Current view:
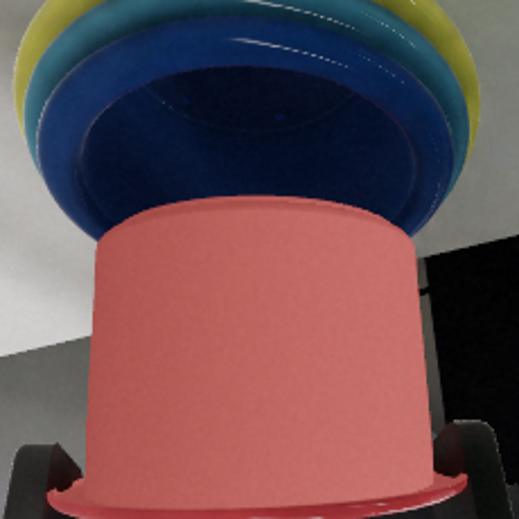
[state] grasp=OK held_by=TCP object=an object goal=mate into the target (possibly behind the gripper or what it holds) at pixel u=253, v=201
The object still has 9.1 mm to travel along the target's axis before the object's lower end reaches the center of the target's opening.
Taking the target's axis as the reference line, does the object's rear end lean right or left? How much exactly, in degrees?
0 deg
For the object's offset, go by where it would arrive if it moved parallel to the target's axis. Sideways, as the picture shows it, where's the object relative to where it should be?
Too far right
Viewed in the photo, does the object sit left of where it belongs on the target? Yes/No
No
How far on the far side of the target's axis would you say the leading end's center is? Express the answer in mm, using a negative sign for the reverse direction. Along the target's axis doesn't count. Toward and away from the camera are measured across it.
0.8
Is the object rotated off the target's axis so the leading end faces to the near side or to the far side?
Near side
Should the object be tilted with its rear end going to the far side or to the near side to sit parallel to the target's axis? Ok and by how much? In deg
Near side, 14 deg
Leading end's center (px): [259, 246]
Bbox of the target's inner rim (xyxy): [74, 68, 420, 278]
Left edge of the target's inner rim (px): [80, 199]
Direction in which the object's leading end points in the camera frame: [-0.03, -0.99, 0.11]
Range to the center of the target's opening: 11.3 cm
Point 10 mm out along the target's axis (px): [253, 248]
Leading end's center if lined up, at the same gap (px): [253, 243]
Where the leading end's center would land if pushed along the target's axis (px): [258, 204]
